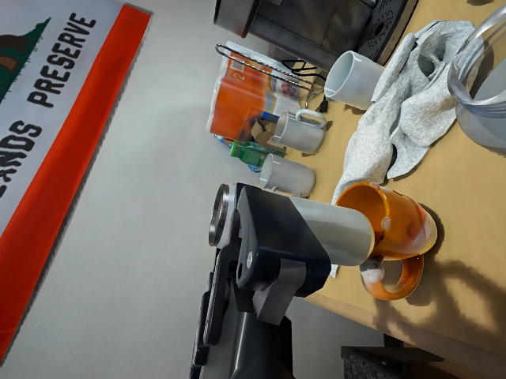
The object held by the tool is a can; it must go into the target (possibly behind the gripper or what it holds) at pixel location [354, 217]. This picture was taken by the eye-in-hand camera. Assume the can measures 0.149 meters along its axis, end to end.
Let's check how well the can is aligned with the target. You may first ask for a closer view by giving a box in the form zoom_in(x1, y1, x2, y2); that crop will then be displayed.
zoom_in(140, 30, 450, 340)
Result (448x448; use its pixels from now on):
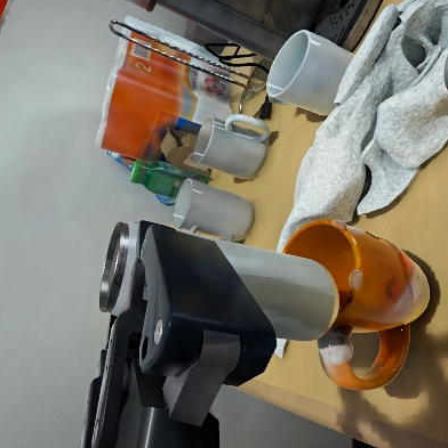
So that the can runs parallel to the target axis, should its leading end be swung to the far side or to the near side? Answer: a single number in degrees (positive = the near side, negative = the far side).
1.7
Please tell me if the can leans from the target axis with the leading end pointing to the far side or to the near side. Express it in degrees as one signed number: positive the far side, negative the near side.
1.7
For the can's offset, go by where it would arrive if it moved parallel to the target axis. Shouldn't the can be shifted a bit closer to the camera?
No
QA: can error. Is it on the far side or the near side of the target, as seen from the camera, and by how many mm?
Near side, 19.4 mm
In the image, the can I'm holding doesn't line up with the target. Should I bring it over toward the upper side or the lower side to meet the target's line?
upper
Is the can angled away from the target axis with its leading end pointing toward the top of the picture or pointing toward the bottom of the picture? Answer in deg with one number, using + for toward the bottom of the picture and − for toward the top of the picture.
-1.4
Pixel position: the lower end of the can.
[312, 300]
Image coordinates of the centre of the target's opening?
[310, 271]
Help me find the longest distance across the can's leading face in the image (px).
66 px
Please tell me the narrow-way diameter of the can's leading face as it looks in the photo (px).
51 px
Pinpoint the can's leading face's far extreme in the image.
[290, 293]
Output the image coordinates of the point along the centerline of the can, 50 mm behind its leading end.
[253, 290]
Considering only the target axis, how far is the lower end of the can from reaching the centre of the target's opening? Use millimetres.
11.1 mm
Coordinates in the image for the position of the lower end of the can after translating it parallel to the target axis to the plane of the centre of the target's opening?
[325, 302]
